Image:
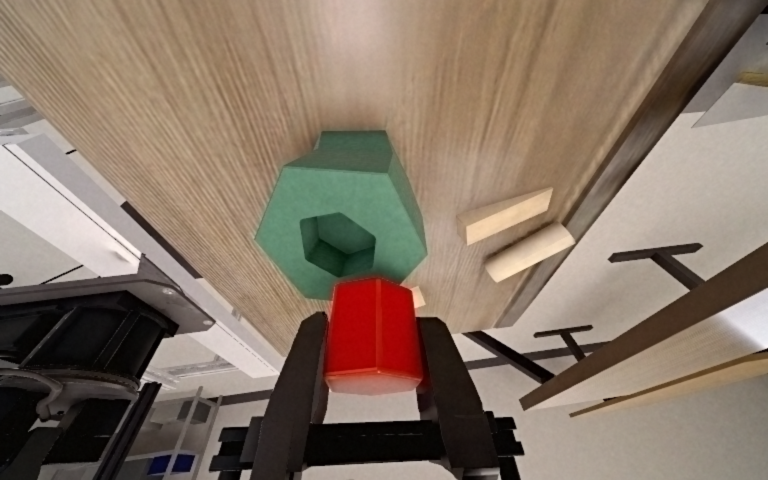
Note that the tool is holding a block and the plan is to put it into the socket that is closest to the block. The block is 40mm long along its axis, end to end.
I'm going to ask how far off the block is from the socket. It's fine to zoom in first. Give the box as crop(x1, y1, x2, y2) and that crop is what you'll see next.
crop(190, 190, 440, 440)
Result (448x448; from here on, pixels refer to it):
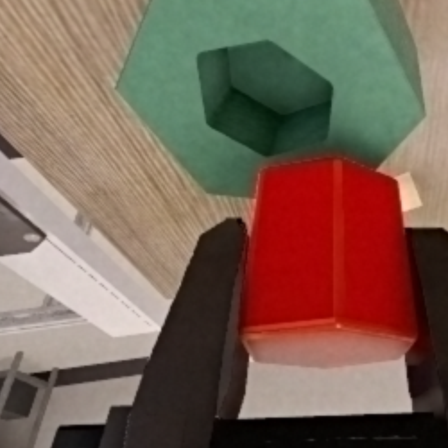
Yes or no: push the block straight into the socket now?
No. Tilt the block's back end 10.7 degrees left and 13.6 degrees toward the camera, pivoting on its leading end. Move the block 25.4 mm left and 15.1 mm toward the camera. Then slide it straight in.
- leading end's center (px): (330, 192)
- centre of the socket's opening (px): (266, 103)
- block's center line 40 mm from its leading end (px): (330, 351)
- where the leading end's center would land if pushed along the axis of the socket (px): (335, 163)
